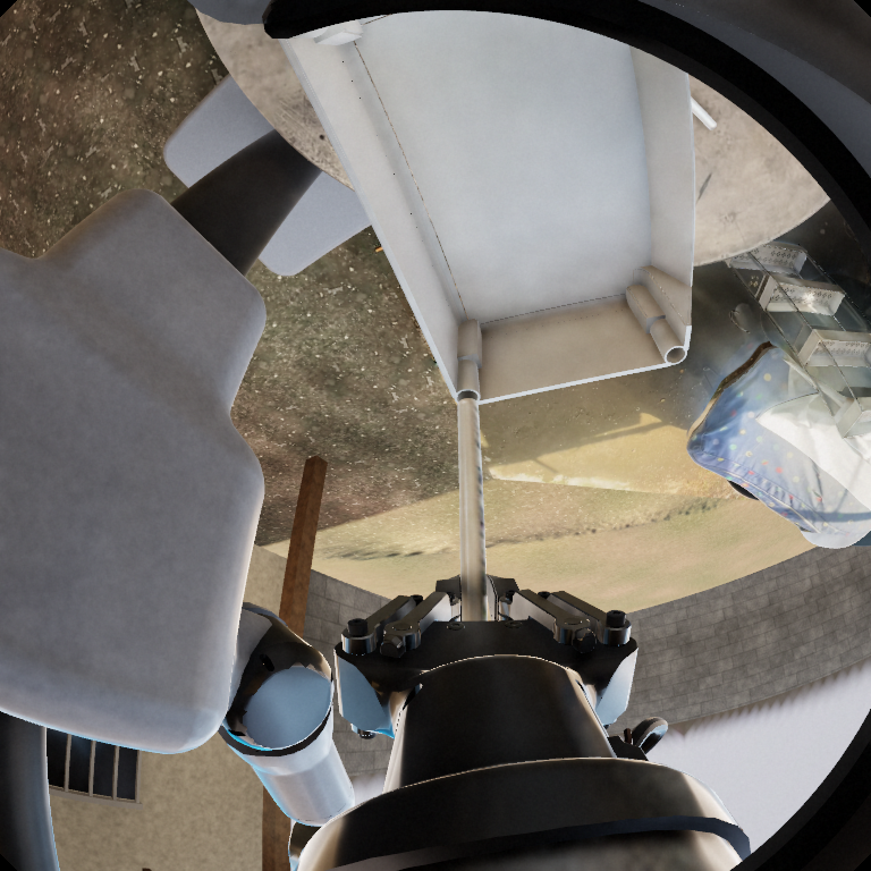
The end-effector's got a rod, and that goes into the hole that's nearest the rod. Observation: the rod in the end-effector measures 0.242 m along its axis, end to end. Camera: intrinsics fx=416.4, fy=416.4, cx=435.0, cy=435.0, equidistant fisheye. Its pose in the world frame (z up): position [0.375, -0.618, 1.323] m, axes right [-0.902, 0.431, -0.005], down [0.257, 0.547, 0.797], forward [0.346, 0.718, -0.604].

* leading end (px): (467, 404)
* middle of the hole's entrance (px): (467, 397)
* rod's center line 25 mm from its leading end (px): (469, 434)
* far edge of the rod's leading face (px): (468, 410)
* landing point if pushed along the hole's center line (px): (467, 394)
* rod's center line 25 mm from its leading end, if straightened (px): (469, 433)
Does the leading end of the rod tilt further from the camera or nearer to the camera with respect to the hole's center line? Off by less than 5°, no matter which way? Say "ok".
ok
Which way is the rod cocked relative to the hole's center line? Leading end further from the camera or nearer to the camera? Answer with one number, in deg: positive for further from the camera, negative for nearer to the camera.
-4
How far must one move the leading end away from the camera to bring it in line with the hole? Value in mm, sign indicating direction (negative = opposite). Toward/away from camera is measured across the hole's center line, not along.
3.8
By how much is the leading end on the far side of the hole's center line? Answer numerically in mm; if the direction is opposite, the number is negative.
-3.8
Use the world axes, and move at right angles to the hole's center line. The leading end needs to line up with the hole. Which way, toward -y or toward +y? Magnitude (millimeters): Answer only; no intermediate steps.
+y, 3.6 mm
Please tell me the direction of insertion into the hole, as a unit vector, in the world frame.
[0.00, 0.00, -1.00]
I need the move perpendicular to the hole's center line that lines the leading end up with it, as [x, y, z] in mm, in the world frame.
[1.4, 3.6, 0.0]
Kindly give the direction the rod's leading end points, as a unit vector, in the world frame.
[-0.03, -0.06, -1.00]
